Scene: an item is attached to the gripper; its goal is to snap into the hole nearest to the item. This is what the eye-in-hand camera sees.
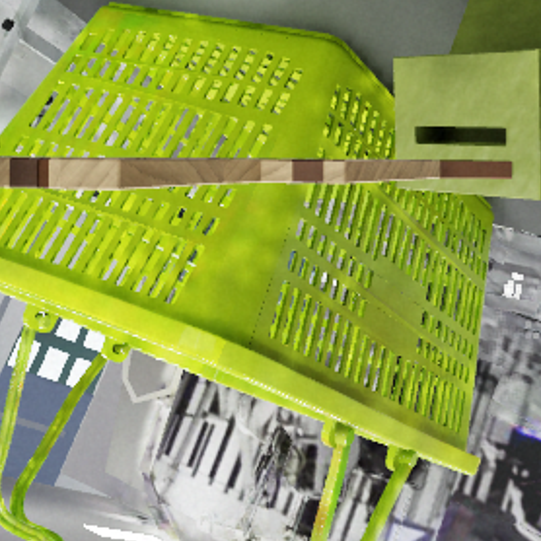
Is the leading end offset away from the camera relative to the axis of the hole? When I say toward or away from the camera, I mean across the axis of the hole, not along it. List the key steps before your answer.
Leading end at (398, 166), hole at (458, 135)
Gap along the axis ≈ 28.5 mm
Pushed straight in, it lands at (455, 161)
Its miss has a component of 5.7 px away from the camera
Scale that way ≈ 1.99 px/mm
Offset = 5.7 / 1.99 = 2.9 mm
So: Yes
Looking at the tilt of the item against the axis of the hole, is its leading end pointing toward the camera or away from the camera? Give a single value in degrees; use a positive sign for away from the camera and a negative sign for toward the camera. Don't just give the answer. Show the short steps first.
If it were straight, the item would be seen about 47° from end-on
It's seen about 31° from end-on
Its rear end leans 47 - 31 = 16° toward the camera, so its leading end points away from the camera
So: 16
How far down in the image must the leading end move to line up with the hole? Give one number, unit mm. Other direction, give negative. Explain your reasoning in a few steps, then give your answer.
Leading end at (398, 166), hole at (458, 135)
Gap along the axis ≈ 28.5 mm
Pushed straight in, it lands at (455, 161)
Its miss has a component of 24.7 px down in the image
Scale that way ≈ 2.74 px/mm
Offset = 24.7 / 2.74 = 9.0 mm
So: -9.0
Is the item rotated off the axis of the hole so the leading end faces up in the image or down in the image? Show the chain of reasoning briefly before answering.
Leading end at (398, 166)
50 mm back along its center line: (313, 167)
If it were straight, that would be at (282, 177)
The difference has a component of 8.5 px up in the image
At about 3.22 px/mm, that's 8.5 / 3.22 = 2.6 mm
Its rear end leans asin(2.6 / 50) = 3° that way, so its leading end points down in the image
So: Down
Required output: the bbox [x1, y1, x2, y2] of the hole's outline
[414, 126, 506, 146]
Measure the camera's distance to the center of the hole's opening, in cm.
37.7 cm
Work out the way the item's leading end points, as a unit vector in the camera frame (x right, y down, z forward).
[0.55, 0.04, 0.84]
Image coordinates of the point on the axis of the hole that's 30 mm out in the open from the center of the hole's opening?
(398, 140)
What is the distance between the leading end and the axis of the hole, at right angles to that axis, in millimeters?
9.4 mm
